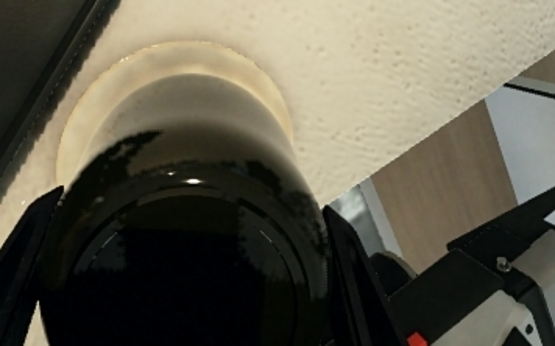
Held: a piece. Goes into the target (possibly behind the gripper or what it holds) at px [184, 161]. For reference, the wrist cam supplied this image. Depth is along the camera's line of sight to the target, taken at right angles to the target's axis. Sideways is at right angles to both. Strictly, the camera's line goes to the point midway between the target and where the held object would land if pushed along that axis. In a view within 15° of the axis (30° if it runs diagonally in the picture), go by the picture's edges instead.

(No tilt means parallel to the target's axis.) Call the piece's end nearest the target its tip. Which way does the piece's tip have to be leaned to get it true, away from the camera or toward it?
Toward
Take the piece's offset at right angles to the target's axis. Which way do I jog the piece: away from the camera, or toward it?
away
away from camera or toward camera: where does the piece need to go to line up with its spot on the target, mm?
away from camera, 1.4 mm
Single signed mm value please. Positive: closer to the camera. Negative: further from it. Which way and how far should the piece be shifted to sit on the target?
-1.4
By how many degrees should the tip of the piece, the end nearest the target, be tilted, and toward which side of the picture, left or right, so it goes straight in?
10° to the left
